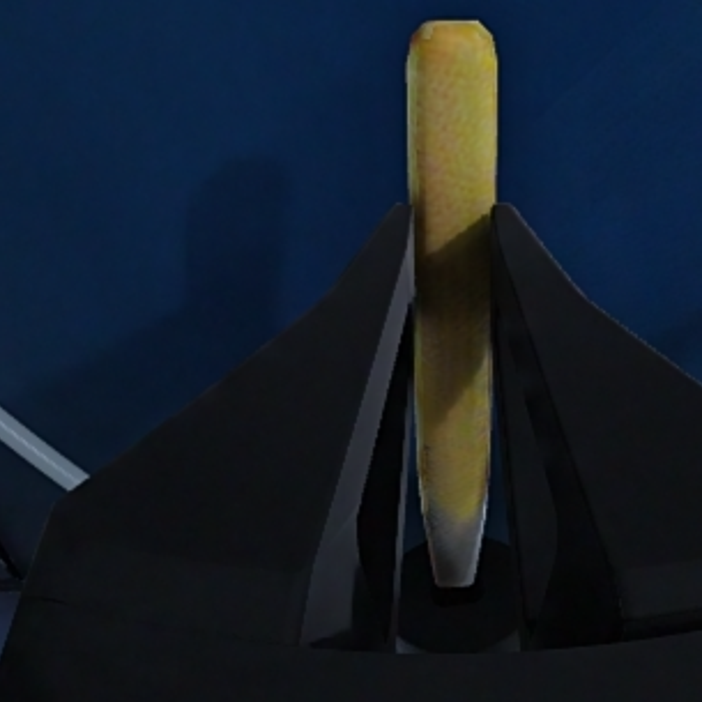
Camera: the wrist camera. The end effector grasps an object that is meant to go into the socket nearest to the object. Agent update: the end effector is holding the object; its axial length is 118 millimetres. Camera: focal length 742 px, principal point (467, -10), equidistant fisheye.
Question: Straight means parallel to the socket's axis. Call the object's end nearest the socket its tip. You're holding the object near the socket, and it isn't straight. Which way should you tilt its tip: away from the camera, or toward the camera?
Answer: away
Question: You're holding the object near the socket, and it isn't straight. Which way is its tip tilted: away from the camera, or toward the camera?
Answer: toward
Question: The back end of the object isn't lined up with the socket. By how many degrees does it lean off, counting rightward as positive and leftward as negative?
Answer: +8°
